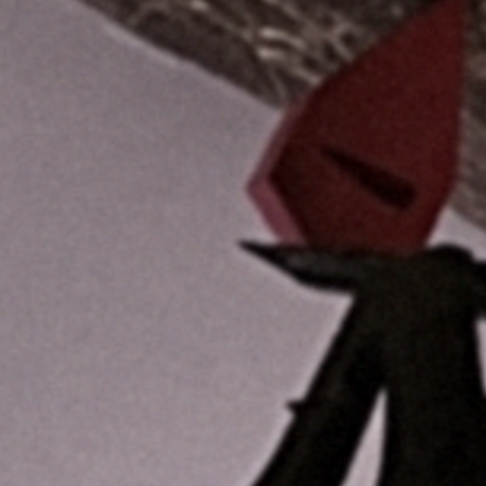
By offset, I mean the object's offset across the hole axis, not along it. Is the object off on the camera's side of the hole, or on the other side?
the camera's side

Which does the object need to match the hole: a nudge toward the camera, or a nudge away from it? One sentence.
It needs a nudge away from the camera.

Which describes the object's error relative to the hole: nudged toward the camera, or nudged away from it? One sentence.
It's nudged toward the camera.

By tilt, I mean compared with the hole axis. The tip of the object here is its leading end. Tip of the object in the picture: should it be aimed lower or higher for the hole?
lower

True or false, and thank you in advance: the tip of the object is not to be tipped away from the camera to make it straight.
False

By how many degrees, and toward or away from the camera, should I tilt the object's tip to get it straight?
9 degrees, away from the camera.

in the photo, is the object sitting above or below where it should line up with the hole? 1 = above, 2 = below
2

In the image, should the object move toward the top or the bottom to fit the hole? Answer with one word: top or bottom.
top
